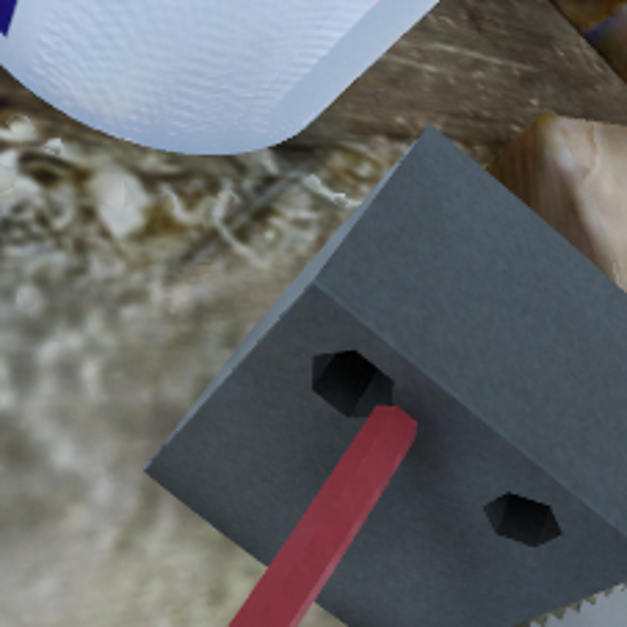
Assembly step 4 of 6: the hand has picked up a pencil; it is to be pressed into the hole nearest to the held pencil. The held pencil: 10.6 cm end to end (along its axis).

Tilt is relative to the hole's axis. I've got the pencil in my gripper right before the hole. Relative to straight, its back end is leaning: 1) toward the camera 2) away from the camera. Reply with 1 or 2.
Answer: 2
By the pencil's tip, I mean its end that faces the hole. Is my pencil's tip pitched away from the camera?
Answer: No.
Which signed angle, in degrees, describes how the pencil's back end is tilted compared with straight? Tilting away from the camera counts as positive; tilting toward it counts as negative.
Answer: +6°
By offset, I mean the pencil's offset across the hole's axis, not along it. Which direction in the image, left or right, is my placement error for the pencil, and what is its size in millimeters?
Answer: Right, 6.6 mm
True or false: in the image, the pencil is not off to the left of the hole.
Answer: True
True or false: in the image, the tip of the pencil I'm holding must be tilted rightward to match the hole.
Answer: False
